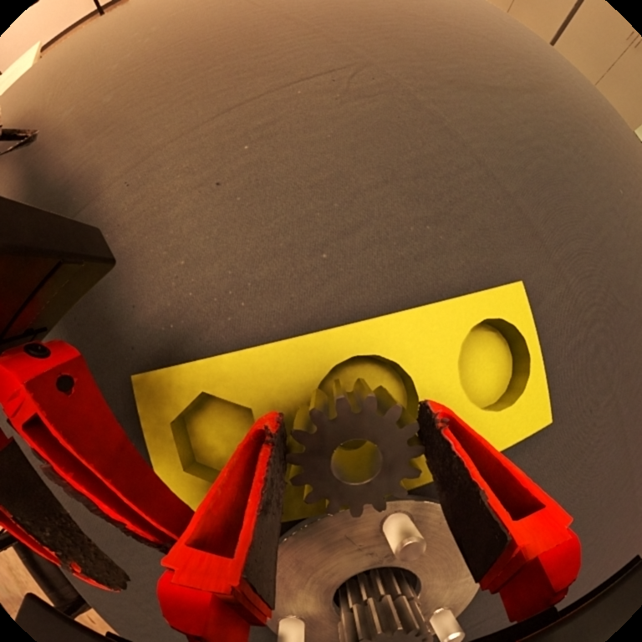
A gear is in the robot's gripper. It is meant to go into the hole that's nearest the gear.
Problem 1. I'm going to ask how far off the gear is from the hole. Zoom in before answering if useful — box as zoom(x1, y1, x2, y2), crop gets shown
zoom(170, 270, 430, 530)
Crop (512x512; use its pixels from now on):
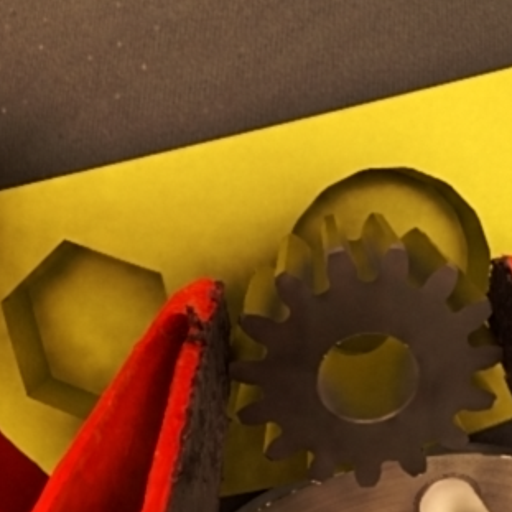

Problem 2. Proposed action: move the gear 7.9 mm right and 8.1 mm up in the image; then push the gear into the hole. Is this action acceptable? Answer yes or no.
No. Swing the gear's rear end 2° right and 8° up in the image, pivoting on its leading end. Then make that move, and slide it straight in.
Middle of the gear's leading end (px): (354,319)
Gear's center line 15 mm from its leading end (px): (362,351)
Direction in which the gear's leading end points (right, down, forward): [0.01, 0.01, 1.00]
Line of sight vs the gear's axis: 22°
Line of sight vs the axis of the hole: 13°
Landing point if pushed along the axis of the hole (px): (350,313)
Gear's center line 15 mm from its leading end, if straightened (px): (366,338)
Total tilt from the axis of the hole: 9°
